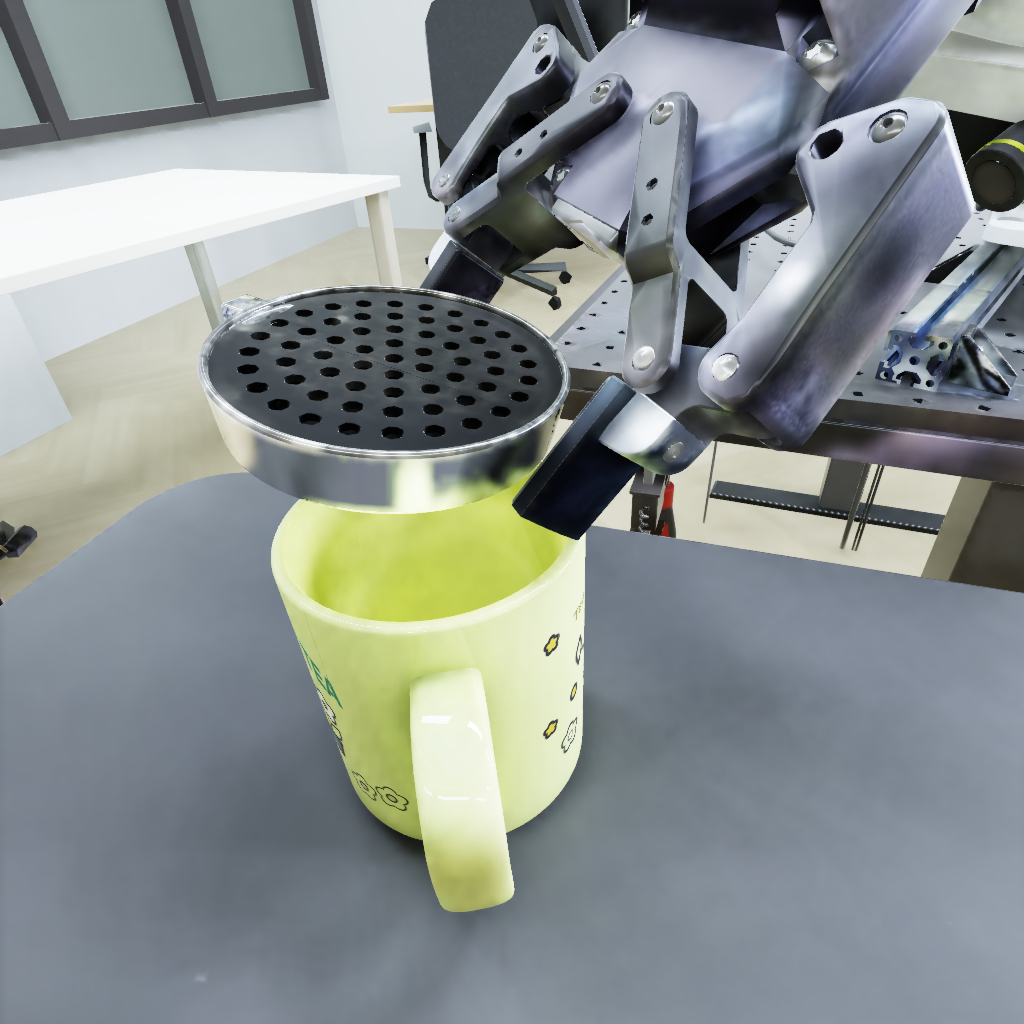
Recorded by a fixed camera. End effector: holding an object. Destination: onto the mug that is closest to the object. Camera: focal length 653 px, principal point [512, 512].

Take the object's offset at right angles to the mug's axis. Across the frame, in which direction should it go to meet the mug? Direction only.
right
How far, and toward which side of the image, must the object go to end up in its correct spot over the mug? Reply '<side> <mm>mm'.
right 5mm
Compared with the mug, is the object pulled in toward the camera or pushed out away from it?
Pushed out
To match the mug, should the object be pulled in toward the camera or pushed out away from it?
Pulled in
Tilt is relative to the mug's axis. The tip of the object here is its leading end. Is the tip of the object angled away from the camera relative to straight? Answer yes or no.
yes
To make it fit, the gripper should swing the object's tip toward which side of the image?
Right
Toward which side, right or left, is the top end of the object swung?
right
